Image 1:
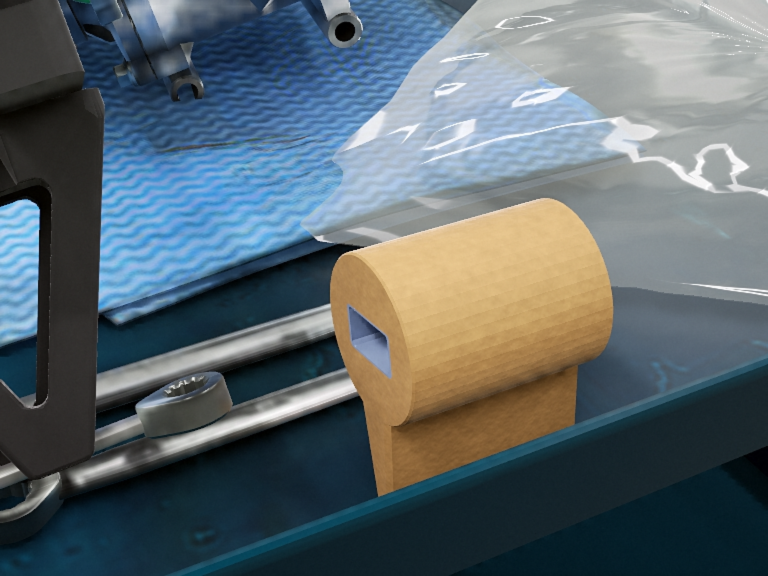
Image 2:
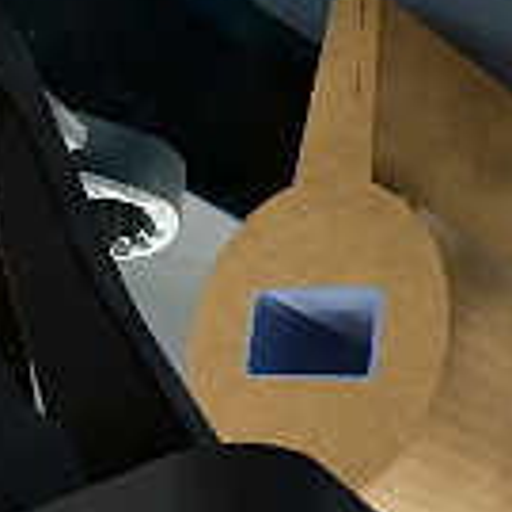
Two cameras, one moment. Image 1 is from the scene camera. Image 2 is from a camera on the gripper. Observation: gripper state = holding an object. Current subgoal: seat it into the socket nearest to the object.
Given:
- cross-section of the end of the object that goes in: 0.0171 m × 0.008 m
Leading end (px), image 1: [227, 388]
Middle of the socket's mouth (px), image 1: [368, 340]
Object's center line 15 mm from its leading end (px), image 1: [164, 413]
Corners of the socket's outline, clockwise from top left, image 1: [348, 305], [386, 336], [390, 377], [352, 344]
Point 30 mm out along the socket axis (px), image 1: [251, 377]
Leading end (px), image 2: [150, 227]
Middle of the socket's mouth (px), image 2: [311, 332]
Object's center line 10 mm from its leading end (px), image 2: [103, 186]
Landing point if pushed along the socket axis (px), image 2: [321, 318]
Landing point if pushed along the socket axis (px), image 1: [366, 345]
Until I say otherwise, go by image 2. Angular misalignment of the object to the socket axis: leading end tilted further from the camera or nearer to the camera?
Further
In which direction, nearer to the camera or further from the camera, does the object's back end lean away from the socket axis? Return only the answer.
Nearer
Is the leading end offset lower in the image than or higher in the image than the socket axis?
Higher
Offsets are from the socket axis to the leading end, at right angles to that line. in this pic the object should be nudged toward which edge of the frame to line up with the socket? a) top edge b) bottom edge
b
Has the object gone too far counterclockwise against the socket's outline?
Yes
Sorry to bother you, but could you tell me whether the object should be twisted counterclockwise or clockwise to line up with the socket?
Clockwise
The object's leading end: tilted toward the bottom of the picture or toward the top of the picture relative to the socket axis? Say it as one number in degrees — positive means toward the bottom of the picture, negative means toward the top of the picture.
9.0
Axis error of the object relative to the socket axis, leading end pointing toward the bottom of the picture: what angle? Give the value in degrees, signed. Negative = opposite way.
9.0
